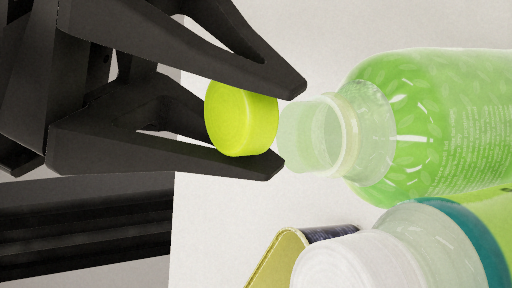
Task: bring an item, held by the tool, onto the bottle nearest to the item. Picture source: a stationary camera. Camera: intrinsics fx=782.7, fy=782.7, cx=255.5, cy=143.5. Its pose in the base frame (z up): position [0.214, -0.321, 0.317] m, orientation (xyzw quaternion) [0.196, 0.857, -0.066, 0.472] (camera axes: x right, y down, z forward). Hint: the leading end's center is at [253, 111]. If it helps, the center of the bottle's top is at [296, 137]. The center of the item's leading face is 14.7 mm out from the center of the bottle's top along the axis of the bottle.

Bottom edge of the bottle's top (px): [298, 173]
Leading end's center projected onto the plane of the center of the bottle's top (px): [287, 109]

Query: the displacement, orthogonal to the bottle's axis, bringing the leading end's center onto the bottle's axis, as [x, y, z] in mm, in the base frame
[0.0, 11.1, 0.0]
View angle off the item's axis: 55 degrees
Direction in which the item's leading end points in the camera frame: [0.82, -0.09, 0.57]
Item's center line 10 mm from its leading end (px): [229, 113]
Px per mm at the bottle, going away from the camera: 1.7

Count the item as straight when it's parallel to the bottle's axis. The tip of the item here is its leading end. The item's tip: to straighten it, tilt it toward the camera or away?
Toward, by 2°.

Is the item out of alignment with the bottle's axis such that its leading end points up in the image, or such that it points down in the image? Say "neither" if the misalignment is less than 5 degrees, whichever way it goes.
neither

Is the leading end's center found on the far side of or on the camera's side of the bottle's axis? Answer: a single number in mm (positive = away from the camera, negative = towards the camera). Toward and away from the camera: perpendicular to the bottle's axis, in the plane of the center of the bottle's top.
+4.3

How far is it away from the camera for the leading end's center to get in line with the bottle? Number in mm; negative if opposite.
-4.3

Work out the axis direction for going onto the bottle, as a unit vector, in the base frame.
[0.00, 0.00, -1.00]
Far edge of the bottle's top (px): [275, 138]

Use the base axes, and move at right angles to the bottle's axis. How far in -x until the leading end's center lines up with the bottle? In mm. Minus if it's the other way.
0.0
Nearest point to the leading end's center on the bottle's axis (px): [261, 140]

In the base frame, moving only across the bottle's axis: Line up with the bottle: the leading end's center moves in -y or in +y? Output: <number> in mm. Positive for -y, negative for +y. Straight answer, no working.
-11.1

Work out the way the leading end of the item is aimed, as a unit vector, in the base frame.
[0.02, -0.03, -1.00]
